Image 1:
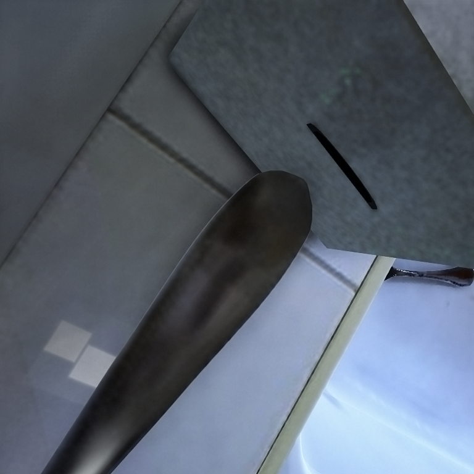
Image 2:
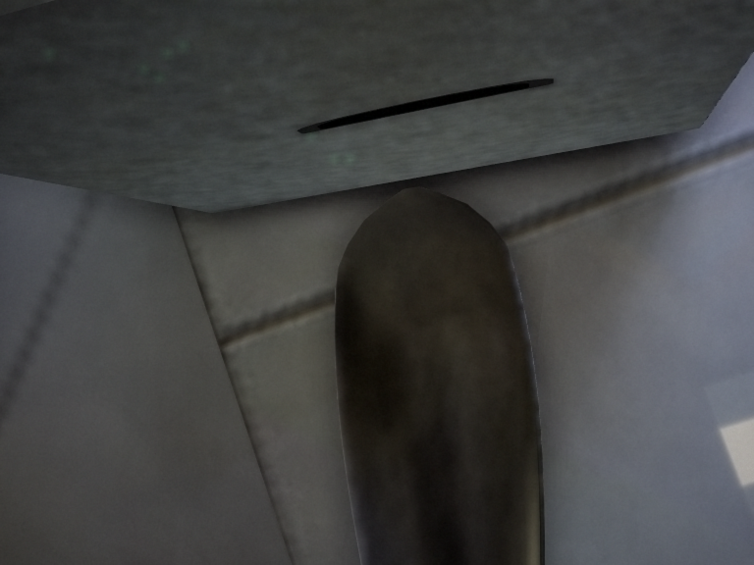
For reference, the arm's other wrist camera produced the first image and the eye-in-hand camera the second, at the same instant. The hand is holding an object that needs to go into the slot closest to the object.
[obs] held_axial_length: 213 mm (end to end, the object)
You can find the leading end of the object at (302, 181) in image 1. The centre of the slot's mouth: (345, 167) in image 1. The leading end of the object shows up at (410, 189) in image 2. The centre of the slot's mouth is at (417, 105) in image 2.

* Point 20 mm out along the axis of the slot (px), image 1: (289, 230)
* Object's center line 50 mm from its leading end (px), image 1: (164, 355)
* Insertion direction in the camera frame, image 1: [0.66, -0.72, 0.22]
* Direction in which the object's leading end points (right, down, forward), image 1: [0.59, -0.73, 0.34]
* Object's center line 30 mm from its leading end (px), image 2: (442, 471)
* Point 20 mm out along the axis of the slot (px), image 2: (443, 304)
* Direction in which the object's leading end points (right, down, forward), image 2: [-0.10, -0.98, 0.17]
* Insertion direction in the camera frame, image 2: [-0.12, -0.99, 0.04]
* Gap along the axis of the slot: 7.2 mm
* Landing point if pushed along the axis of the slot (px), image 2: (402, 125)
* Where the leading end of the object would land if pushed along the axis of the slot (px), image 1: (321, 160)
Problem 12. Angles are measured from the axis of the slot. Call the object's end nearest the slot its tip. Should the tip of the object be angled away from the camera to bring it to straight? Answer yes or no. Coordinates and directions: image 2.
no
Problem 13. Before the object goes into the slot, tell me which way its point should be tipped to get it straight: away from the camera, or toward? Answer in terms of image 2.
Toward
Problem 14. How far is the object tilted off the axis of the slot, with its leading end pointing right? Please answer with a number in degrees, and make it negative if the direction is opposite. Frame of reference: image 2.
1
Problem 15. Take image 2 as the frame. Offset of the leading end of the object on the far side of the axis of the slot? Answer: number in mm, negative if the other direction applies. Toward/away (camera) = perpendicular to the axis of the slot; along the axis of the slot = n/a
6.9
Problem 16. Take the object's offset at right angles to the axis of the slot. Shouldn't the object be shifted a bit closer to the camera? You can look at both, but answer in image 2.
Yes
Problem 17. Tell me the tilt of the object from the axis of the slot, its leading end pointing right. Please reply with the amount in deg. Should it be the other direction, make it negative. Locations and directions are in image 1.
-4
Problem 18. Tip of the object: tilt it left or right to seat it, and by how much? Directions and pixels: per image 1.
Right by 4°
